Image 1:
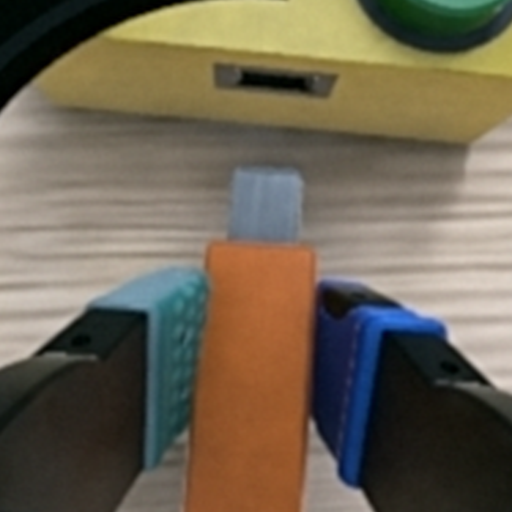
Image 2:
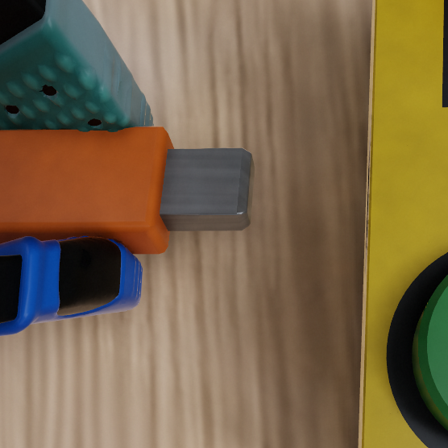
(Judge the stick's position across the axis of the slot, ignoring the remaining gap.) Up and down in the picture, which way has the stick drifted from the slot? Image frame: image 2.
Up

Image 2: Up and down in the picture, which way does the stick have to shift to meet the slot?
Down

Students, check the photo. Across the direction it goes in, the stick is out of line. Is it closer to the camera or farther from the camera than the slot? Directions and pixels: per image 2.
Closer
